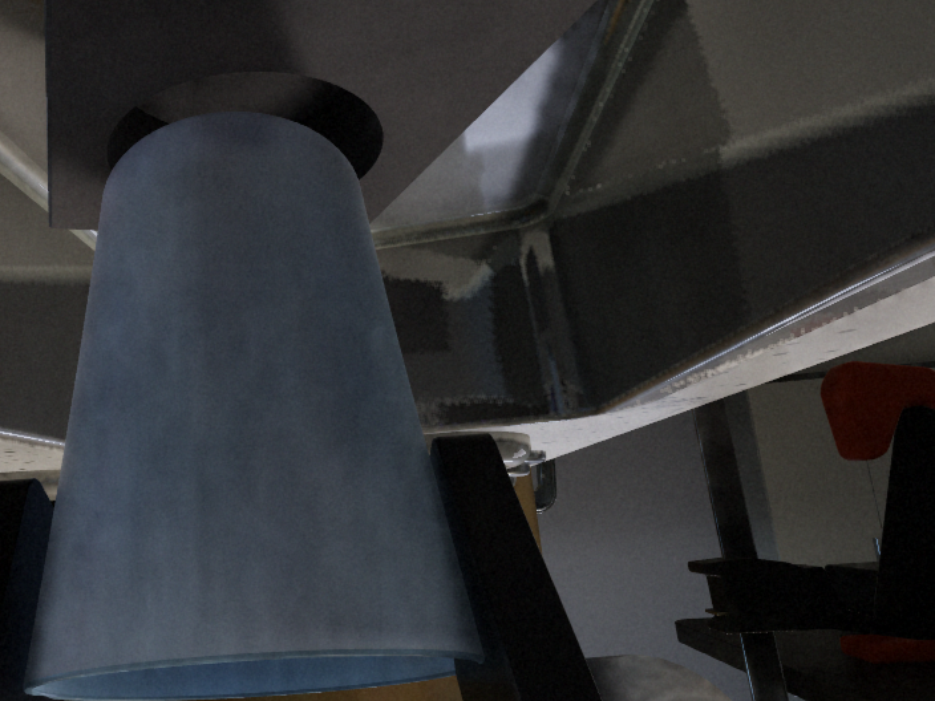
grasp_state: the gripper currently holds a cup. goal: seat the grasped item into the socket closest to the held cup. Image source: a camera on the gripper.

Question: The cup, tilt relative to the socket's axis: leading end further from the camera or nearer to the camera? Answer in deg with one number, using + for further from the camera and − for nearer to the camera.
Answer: +16.5
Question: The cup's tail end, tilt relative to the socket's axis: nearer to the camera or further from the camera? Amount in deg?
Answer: Nearer, 16.5 degrees
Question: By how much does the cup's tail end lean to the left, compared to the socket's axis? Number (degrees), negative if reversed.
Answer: +0.6
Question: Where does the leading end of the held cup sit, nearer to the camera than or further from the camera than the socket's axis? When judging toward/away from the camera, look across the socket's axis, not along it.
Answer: Nearer
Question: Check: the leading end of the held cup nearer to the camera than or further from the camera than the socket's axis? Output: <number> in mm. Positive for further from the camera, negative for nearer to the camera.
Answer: -3
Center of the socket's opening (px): (245, 159)
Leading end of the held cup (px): (233, 211)
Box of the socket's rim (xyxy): [106, 72, 382, 218]
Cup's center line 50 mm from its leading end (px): (249, 534)
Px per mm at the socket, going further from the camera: 3.3
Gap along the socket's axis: 10 mm
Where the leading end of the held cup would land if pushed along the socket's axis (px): (228, 150)
